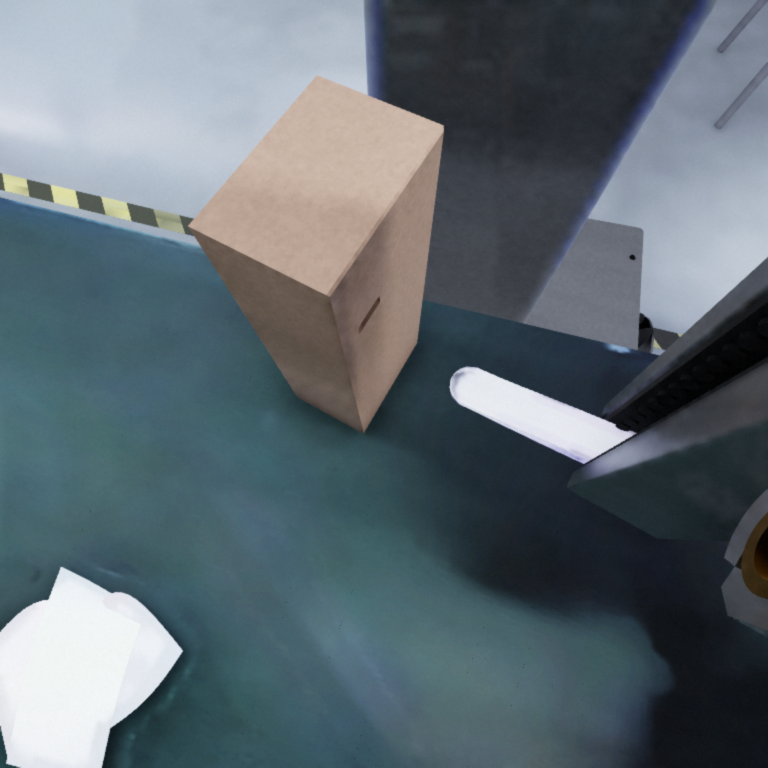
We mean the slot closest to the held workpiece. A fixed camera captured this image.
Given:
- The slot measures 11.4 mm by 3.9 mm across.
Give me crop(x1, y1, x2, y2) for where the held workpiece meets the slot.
crop(340, 200, 640, 500)
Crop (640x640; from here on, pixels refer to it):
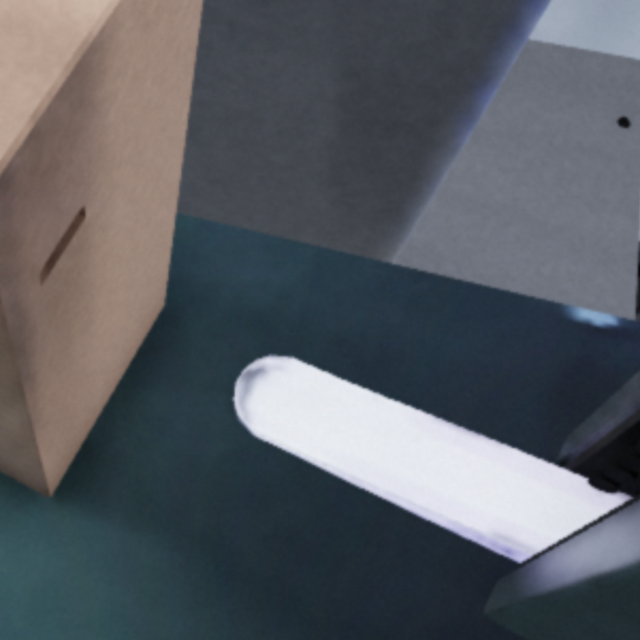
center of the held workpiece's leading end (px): (239, 380)
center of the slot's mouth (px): (62, 244)
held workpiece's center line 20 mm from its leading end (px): (396, 449)
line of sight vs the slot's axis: 74 deg
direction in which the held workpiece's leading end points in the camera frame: [-0.85, -0.41, 0.33]
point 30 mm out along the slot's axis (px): (277, 351)
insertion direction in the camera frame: [-0.87, -0.46, 0.18]
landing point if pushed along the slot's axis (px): (45, 281)
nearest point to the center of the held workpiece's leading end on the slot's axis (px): (259, 342)

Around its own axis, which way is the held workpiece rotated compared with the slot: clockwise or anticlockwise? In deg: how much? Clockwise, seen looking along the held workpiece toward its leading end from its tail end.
1 deg anticlockwise

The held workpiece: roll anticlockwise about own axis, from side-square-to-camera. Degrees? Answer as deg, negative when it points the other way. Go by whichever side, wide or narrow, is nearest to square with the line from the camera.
-21

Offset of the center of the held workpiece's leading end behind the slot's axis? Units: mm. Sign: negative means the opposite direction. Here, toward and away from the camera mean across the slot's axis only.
0

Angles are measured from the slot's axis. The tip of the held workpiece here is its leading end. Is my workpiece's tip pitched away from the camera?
Yes.

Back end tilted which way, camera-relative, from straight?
Toward the camera.

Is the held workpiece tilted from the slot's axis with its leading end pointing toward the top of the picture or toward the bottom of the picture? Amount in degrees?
3 deg down

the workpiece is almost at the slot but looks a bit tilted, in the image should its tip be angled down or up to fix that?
its tip should be angled up.
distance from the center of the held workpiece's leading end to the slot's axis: 5 mm
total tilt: 9 deg
